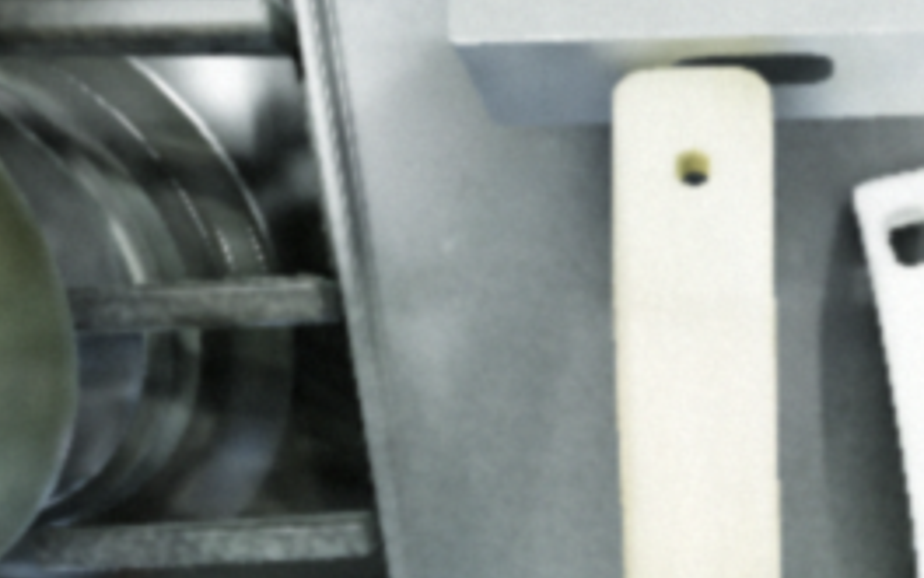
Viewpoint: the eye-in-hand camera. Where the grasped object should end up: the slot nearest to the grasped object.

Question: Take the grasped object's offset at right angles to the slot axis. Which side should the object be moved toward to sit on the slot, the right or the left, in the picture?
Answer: right
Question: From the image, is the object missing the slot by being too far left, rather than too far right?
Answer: Yes
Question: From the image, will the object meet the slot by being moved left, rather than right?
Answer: No
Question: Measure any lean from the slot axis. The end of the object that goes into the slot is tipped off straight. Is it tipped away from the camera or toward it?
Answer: away
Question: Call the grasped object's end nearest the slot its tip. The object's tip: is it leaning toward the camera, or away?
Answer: away
